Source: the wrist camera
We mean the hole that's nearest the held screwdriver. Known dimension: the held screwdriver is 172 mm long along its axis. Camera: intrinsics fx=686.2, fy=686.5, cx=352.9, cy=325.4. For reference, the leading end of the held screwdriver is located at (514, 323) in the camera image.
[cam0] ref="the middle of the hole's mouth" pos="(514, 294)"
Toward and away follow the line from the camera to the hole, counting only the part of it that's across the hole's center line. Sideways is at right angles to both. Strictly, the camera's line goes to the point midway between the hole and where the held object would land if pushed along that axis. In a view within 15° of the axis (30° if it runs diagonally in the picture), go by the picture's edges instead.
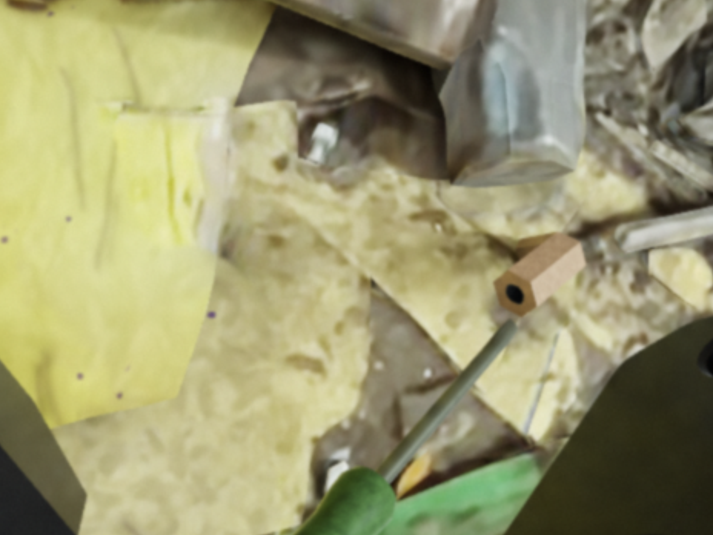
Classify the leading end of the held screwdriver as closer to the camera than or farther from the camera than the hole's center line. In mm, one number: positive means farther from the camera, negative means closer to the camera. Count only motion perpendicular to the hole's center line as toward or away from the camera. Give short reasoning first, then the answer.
Leading end at (514, 323), hole at (514, 294)
Gap along the axis ≈ 9.5 mm
Pushed straight in, it lands at (531, 309)
Its miss has a component of 2.4 px closer to the camera
Scale that way ≈ 2.35 px/mm
Offset = 2.4 / 2.35 = 1.0 mm
Answer: -1.0

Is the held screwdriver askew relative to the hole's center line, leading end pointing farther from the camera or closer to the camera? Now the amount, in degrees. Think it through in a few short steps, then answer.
If it were straight, the held screwdriver would be seen about 46° from end-on
It's seen about 45° from end-on
Its back end leans 46 - 45 = 1° closer to the camera, so its leading end points farther from the camera
Answer: farther, 1°

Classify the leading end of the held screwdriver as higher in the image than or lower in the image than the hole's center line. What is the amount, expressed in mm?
lower, 6.9 mm
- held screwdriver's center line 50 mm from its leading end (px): (424, 428)
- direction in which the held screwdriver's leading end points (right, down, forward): [0.60, -0.54, 0.59]
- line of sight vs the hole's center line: 44°
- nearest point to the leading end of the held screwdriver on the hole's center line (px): (497, 308)
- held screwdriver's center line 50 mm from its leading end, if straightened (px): (407, 414)
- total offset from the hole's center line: 6.9 mm
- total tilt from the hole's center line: 6°
